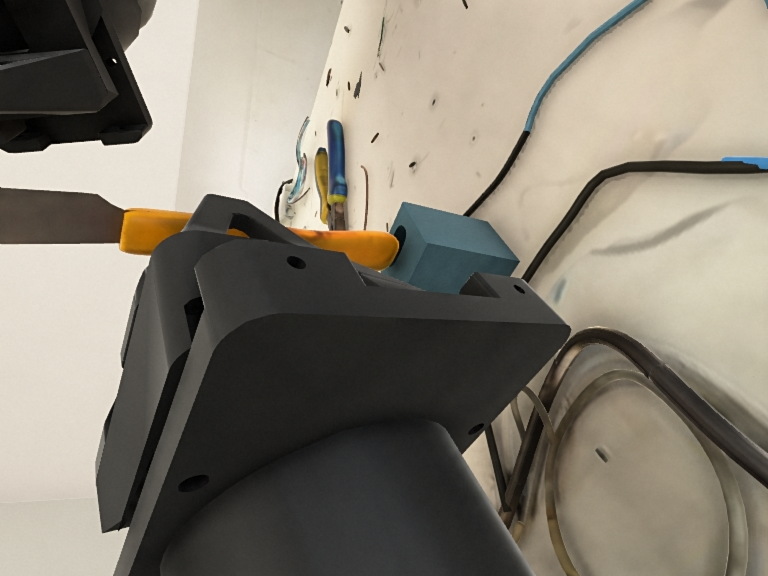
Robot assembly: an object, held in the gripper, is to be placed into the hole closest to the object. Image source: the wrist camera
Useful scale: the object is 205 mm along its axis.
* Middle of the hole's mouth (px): [395, 246]
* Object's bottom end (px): [391, 253]
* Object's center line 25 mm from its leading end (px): [345, 249]
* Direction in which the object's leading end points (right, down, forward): [0.75, 0.00, 0.67]
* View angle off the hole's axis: 65°
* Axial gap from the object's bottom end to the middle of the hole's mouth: 1 mm
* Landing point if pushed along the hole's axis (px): [394, 253]
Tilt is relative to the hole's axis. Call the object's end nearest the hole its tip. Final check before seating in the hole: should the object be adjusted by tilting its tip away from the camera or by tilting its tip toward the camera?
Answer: It should be adjusted by tilting its tip 18° toward the camera.
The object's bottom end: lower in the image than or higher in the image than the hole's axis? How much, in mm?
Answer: 3 mm lower
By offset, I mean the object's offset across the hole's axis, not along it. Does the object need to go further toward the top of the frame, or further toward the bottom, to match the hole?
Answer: Further toward the top
